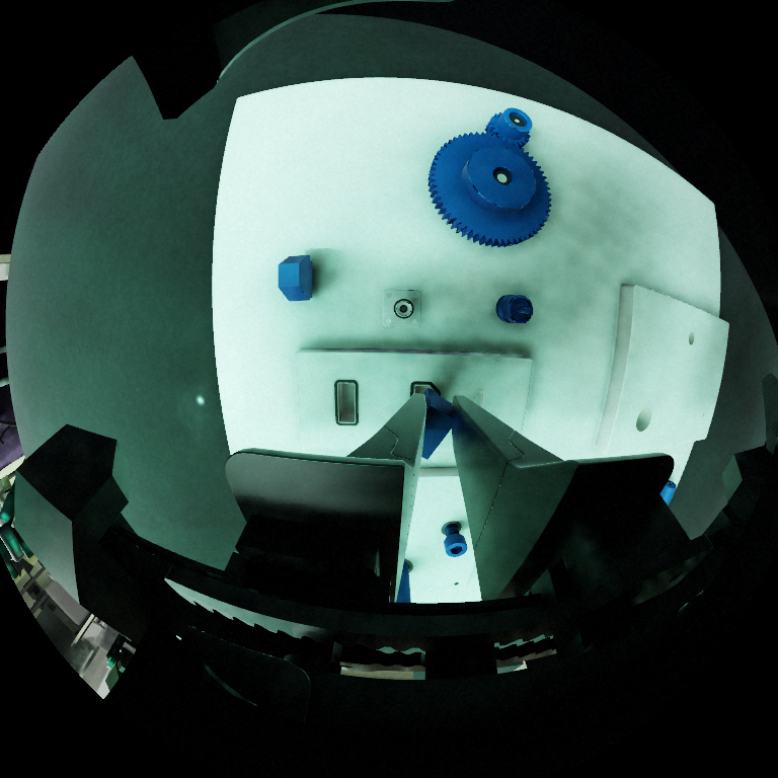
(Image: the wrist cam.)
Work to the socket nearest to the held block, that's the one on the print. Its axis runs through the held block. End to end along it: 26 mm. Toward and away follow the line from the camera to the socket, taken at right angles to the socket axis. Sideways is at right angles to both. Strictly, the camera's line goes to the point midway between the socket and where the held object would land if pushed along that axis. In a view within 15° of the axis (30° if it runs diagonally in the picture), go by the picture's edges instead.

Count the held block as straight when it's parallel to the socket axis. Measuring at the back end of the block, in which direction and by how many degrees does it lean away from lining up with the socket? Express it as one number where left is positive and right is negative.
+5.6°
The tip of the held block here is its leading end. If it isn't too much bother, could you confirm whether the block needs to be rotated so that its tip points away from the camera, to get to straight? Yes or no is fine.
Yes
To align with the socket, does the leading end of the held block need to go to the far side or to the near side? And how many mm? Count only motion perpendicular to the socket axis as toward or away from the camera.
Far side, 0.5 mm
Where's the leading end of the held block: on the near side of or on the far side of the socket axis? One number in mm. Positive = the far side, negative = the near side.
-0.5
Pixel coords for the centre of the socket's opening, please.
[424, 404]
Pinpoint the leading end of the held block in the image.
[425, 405]
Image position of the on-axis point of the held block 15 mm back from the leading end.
[427, 420]
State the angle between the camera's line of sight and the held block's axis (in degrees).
25.5°
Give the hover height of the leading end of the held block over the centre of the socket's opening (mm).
2.9 mm
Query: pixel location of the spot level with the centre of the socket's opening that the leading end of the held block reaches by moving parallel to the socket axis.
[424, 403]
